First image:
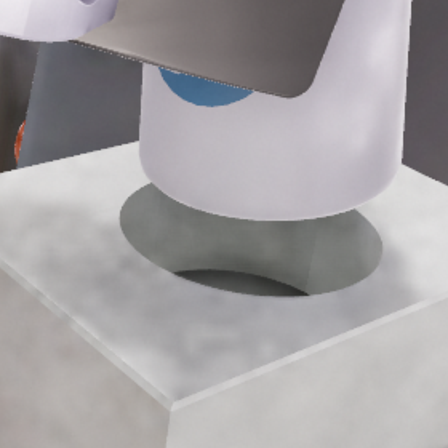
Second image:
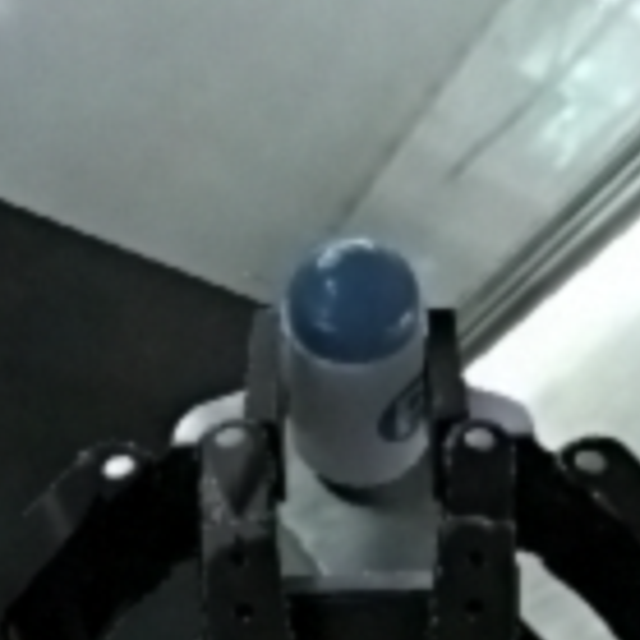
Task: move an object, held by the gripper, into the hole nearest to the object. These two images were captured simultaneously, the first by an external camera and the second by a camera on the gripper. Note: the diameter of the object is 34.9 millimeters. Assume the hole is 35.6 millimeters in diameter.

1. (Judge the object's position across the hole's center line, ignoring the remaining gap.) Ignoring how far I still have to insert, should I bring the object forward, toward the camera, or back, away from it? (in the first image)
I should bring it forward.
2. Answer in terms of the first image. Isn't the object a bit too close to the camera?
No
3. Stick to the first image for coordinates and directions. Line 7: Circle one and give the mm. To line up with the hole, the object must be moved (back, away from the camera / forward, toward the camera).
Forward, toward the camera, 5.3 mm
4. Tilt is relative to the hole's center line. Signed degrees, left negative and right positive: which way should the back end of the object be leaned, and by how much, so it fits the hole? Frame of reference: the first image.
+6°
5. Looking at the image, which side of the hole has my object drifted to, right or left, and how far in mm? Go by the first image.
Right, 0.9 mm
